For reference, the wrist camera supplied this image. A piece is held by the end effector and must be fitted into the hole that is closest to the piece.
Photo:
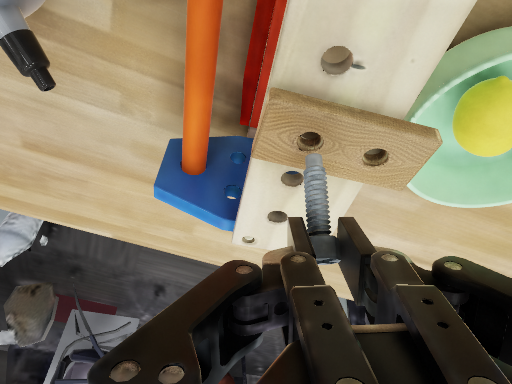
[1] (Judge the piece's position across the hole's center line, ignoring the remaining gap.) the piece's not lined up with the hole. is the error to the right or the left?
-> to the right
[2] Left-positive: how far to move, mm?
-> 1.7 mm
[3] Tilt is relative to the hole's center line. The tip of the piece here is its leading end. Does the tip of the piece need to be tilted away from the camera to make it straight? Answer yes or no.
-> yes
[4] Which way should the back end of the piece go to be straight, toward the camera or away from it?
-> Toward the camera, by 20°.
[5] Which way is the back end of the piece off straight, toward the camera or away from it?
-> Away from the camera, by 20°.
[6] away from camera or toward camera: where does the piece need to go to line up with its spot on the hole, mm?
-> toward camera, 1.3 mm
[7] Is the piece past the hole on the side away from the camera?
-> Yes
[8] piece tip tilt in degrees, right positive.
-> -2
